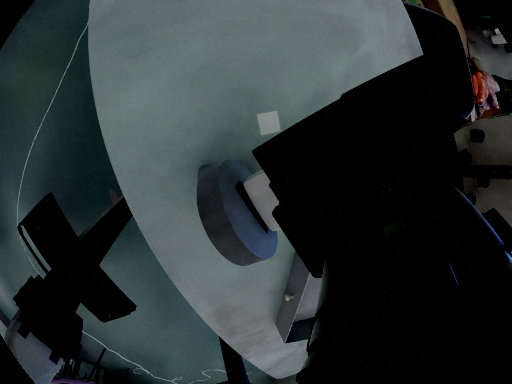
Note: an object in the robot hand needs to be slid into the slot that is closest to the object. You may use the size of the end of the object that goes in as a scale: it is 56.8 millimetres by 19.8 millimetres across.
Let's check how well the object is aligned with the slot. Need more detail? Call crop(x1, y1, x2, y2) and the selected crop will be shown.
crop(190, 140, 300, 250)
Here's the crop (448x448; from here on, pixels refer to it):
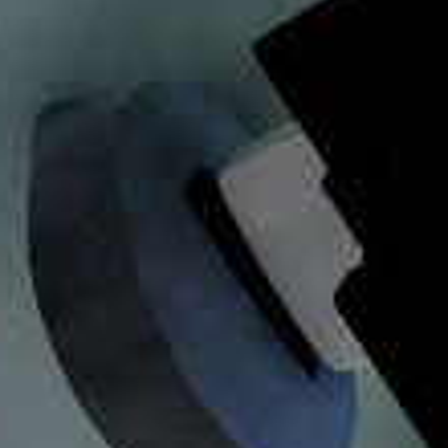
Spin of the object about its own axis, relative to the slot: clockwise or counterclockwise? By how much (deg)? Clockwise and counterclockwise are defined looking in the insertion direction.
clockwise, 9 deg
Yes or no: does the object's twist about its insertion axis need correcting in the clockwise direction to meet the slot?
No
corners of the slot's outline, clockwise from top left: (199, 156), (320, 334), (314, 385), (180, 197)
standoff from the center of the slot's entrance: 4.3 mm
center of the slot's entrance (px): (257, 273)
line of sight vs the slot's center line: 68 deg
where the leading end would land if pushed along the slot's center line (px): (260, 273)
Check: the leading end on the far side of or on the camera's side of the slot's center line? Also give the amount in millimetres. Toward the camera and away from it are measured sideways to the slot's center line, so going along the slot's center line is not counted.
Hard to tell from this view: probably between 3.0 mm to the camera's side and 8.0 mm to the far side. I'd look again from closer, or from another side.
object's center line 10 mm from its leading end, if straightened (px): (313, 249)
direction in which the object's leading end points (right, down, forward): [-0.84, 0.41, 0.36]
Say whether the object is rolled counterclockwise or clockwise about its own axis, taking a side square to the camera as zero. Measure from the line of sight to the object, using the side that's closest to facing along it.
counterclockwise
